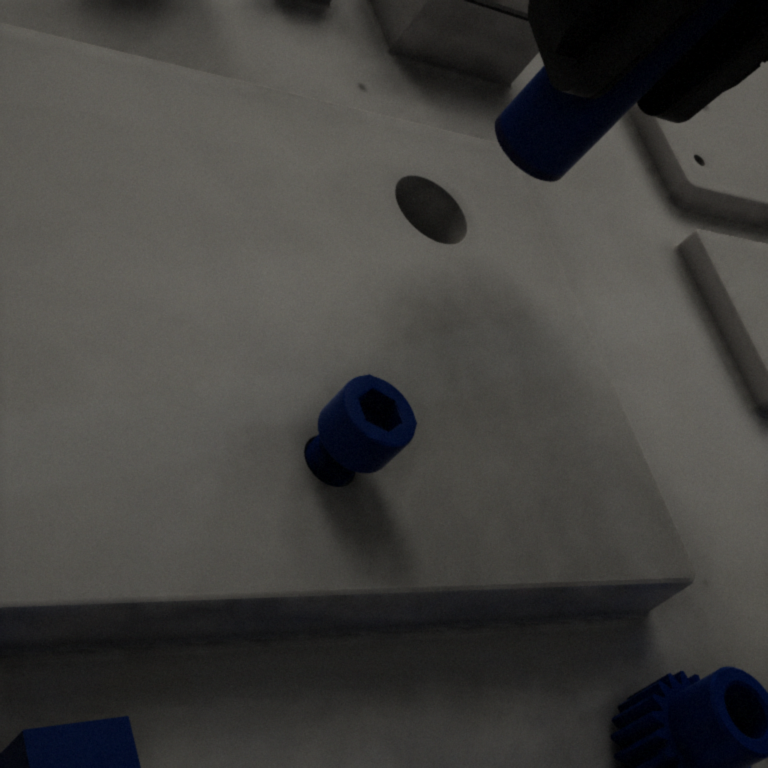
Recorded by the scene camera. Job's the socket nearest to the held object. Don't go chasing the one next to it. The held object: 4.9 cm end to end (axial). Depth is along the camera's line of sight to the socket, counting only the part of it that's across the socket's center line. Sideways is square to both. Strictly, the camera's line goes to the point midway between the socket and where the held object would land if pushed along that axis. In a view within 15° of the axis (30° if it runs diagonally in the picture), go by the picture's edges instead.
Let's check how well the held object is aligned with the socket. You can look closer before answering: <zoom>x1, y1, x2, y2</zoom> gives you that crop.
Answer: <zoom>330, 20, 630, 320</zoom>
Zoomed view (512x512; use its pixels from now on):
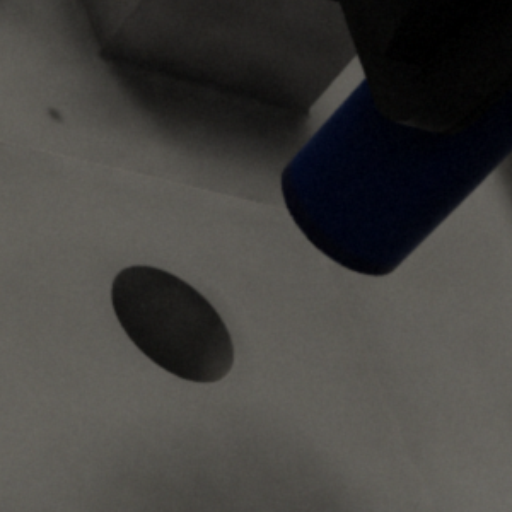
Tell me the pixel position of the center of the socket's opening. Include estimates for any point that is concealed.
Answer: (174, 323)
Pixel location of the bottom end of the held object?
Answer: (339, 219)
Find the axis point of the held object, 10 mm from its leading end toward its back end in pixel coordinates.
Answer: (397, 157)
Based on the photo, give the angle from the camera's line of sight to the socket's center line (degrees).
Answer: 57°
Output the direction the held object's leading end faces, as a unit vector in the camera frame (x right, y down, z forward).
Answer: [-0.54, 0.53, 0.66]
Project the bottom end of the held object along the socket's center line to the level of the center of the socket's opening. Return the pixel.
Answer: (209, 358)
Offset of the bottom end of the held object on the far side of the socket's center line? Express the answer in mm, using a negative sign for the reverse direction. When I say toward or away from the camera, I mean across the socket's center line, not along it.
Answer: -0.3
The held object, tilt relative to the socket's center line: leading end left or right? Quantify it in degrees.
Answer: Left, 1°
